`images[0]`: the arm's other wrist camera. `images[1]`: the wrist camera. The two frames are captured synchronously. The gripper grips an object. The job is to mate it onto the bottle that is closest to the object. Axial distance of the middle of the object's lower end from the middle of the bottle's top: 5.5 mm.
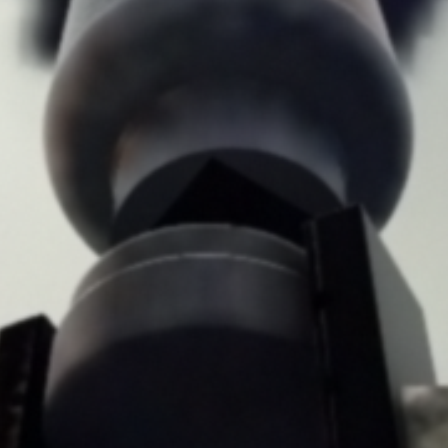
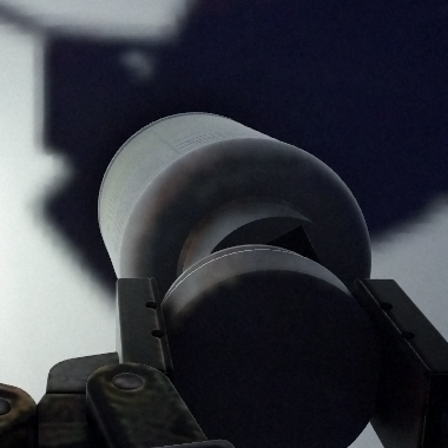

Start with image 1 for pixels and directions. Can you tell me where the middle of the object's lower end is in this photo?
[207, 326]
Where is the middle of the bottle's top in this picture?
[231, 250]
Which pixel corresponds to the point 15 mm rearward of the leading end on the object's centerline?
[208, 426]
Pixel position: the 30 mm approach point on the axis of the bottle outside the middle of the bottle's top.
[238, 428]
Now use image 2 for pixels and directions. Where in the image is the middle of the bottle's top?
[276, 297]
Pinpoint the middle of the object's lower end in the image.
[250, 335]
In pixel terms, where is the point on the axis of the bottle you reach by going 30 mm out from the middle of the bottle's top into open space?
[328, 352]
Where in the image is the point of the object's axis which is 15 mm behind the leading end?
[266, 374]
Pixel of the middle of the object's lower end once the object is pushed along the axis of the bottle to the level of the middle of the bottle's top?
[243, 326]
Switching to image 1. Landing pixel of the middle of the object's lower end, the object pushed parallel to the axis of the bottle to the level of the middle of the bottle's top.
[207, 298]
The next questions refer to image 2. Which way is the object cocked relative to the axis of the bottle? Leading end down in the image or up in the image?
Up
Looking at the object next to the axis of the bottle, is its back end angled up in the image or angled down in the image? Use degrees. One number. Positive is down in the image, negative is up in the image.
6
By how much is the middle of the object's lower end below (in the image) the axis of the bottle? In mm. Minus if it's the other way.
5.7
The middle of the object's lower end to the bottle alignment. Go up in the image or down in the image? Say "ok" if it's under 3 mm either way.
Up
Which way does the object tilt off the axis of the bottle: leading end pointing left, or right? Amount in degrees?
Right, 3 degrees
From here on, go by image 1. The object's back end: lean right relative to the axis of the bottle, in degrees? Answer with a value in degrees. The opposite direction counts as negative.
-1
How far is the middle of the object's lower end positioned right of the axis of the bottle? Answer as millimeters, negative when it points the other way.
-3.3
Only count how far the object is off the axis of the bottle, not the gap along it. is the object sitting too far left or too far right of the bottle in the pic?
too far left
